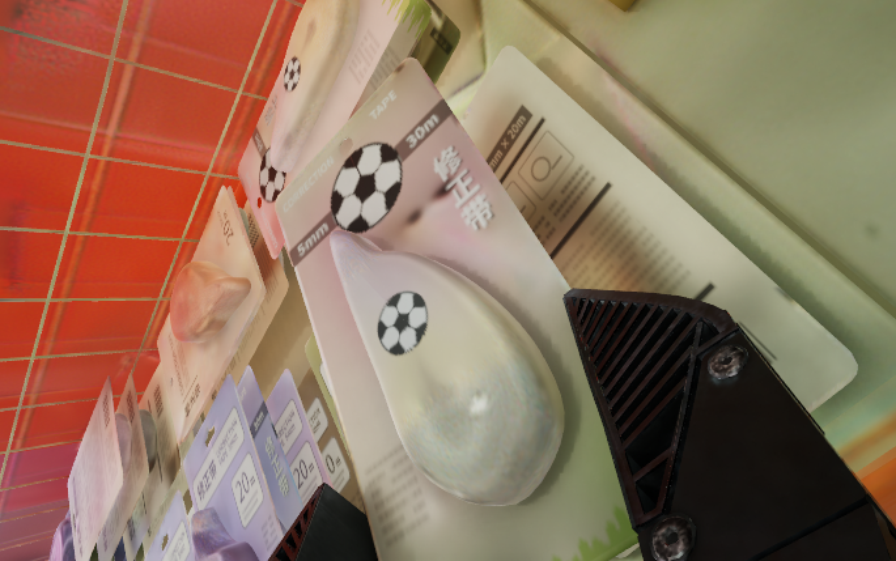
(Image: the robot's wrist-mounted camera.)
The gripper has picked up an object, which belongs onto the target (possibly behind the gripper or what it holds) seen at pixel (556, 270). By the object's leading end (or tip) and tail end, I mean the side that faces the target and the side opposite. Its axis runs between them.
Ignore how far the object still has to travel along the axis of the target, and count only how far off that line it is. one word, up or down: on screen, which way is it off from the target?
down
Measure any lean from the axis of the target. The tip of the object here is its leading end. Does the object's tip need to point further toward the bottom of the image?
No
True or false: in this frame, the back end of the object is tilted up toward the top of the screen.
True
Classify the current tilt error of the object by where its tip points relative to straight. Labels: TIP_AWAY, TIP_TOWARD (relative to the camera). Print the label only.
TIP_AWAY
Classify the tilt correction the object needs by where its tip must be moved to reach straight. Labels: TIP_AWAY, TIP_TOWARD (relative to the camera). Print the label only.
TIP_TOWARD
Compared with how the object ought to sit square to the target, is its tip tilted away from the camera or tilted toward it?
Away from the camera
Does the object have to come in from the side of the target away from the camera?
Yes
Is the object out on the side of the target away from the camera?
Yes
